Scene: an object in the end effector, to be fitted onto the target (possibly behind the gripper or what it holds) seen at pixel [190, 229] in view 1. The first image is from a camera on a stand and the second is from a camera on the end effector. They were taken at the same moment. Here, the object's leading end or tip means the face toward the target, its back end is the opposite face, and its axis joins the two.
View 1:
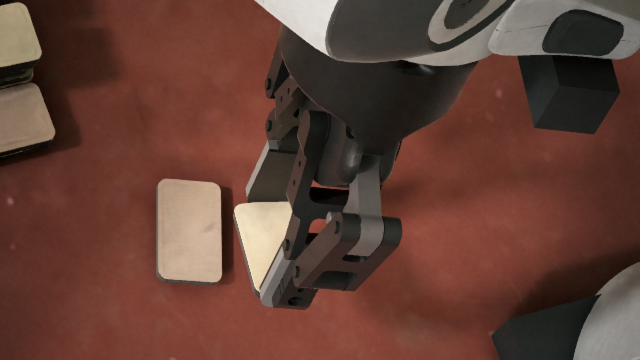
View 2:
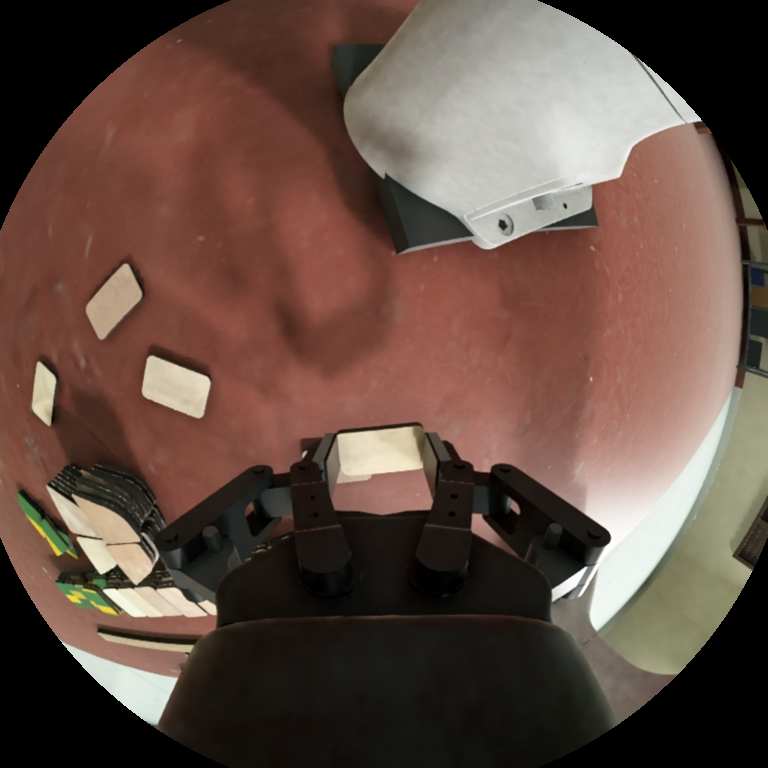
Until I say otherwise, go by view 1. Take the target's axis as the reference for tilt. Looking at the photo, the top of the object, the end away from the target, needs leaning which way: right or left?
right
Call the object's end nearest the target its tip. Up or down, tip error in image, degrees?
Down 15°
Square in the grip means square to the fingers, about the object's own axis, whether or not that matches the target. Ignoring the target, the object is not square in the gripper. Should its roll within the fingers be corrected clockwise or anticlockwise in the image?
Clockwise
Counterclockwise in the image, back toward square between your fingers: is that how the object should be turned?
No
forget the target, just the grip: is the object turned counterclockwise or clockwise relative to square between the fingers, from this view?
counterclockwise
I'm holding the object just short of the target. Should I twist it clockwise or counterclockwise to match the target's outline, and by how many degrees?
Clockwise, 9 degrees.
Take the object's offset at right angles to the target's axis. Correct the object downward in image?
No
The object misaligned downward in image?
Yes
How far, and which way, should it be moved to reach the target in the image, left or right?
30.2 mm left
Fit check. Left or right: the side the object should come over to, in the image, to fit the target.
Left
